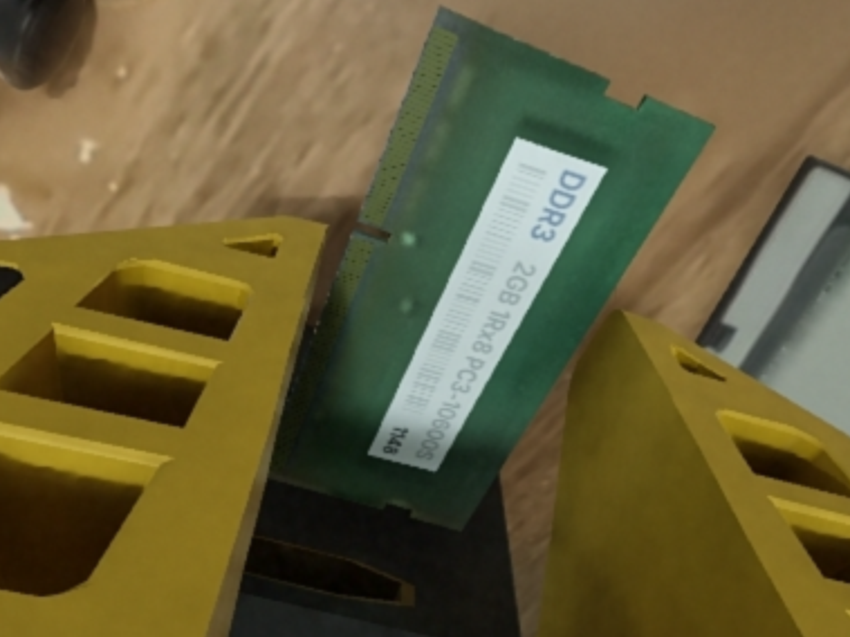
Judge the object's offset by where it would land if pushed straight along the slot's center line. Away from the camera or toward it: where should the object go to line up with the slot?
Toward it

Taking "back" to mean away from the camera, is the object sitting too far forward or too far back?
too far back

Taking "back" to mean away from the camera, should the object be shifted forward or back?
forward

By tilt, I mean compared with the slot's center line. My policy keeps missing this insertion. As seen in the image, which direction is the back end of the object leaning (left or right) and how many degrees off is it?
Right, 3 degrees

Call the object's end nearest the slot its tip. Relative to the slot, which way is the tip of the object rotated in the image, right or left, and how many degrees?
Left, 3 degrees

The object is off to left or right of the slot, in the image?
Right

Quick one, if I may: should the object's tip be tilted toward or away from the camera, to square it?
Toward

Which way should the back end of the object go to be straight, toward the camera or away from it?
Away from the camera, by 7°.

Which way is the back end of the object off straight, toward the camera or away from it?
Toward the camera, by 7°.
